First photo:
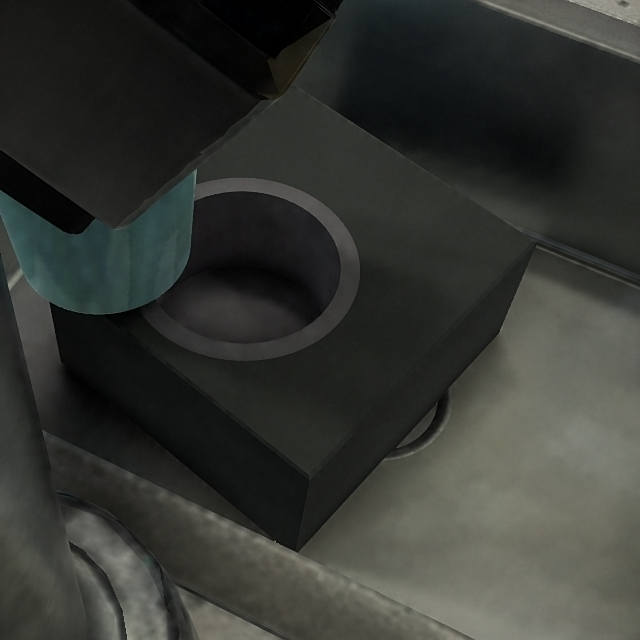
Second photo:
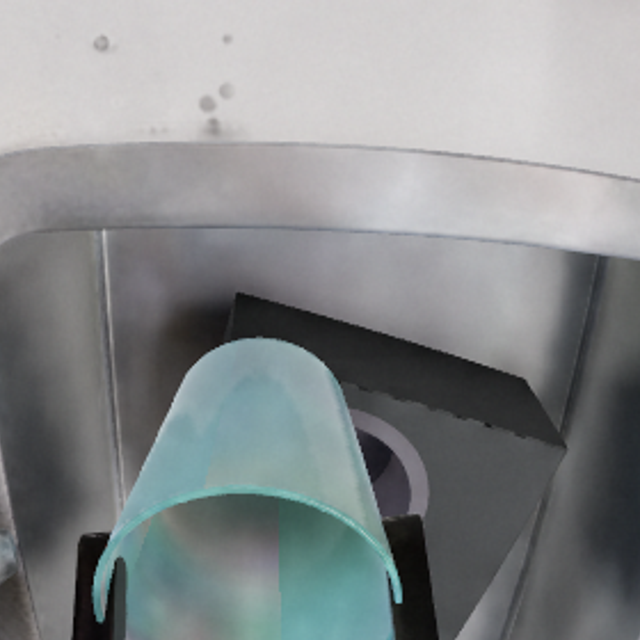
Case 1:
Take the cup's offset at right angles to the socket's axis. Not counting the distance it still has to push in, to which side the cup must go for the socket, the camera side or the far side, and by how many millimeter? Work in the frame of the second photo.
To the far side, 28.8 mm.

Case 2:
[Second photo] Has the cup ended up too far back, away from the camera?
No

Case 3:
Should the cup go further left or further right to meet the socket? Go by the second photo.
right

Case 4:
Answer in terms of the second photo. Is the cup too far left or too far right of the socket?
left
